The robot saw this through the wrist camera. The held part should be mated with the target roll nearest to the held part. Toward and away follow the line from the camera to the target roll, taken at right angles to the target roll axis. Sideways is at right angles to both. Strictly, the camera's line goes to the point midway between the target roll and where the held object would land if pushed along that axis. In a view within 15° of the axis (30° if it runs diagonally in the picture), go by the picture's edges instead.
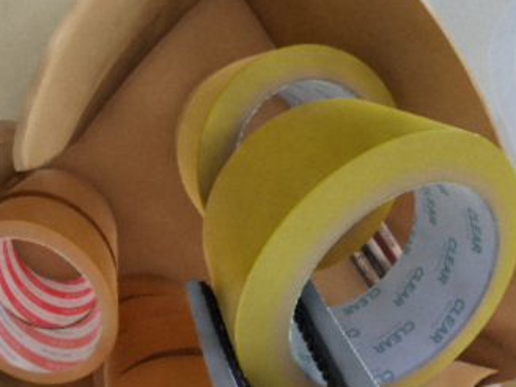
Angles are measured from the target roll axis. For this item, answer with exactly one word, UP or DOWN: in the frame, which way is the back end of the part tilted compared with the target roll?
DOWN
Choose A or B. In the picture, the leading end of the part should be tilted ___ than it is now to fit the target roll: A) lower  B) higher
A
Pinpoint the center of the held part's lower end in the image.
(332, 226)
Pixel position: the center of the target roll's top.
(315, 164)
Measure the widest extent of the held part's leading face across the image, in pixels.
250 px
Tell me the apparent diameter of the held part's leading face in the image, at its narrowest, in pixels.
205 px
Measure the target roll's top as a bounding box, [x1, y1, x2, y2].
[196, 44, 404, 275]
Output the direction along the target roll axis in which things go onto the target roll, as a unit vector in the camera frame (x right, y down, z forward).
[-0.52, -0.12, 0.85]
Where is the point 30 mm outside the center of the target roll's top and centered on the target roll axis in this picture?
(349, 176)
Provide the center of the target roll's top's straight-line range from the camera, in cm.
18.6 cm
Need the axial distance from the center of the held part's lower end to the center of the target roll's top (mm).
23 mm
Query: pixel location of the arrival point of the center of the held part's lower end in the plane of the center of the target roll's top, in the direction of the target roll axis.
(308, 212)
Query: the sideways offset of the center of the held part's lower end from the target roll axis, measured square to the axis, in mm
25 mm
